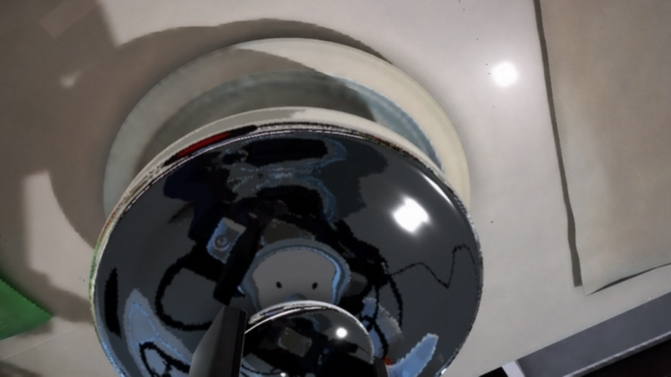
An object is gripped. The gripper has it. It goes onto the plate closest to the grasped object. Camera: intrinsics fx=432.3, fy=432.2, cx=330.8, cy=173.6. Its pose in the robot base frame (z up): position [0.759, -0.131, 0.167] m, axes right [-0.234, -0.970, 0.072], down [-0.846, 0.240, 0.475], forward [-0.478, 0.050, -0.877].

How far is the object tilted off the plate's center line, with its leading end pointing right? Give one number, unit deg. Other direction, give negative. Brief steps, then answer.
Leading end at x=295, y=282
30 mm back along its center line: x=298, y=343
If it were straight, that would be at x=295, y=351
The difference has a component of 3.6 px right
At about 3.33 px/mm, that's 3.6 / 3.33 = 1.1 mm
Its rear end leans asin(1.1 / 30) = 2° that way, so its leading end points left
Answer: -2
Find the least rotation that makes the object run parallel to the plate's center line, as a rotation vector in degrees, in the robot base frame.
[-4, -5, 0]
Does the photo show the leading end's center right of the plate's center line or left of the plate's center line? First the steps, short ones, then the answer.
Leading end at x=295, y=282, plate at x=292, y=228
Gap along the axis ≈ 30.2 mm
Pushed straight on, it lands at x=295, y=232
Its miss has a component of 2.9 px right
Scale that way ≈ 2.37 px/mm
Offset = 2.9 / 2.37 = 1.2 mm
Answer: Right
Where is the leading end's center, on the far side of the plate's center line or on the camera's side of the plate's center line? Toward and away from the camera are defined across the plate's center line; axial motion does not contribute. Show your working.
Leading end at x=295, y=282, plate at x=292, y=228
Gap along the axis ≈ 30.2 mm
Pushed straight on, it lands at x=295, y=232
Its miss has a component of 4.6 px away from the camera
Scale that way ≈ 1.93 px/mm
Offset = 4.6 / 1.93 = 2.4 mm
Answer: Far side
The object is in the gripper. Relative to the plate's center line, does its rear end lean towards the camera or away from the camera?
Towards
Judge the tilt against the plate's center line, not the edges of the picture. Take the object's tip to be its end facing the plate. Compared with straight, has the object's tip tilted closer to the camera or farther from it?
Farther from the camera.
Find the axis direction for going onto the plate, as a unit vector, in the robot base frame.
[0.00, 0.00, -1.00]
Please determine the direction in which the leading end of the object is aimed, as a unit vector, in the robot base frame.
[-0.09, 0.06, -0.99]
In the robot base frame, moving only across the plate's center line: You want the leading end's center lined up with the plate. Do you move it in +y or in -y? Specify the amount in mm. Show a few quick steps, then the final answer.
Move right ≈ -1.2 mm, along [-0.28, -0.96, 0.00]
Move away from the camera ≈ -2.4 mm, along [-0.96, 0.28, 0.00]
y: -1.2 × -0.96 + -2.4 × 0.28 = 0.5 mm
Answer: +y, 0.5 mm
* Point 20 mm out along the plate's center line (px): x=292, y=258
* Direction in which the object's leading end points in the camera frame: [-0.11, -0.38, 0.92]
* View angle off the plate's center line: 35°
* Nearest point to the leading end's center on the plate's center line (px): x=291, y=277
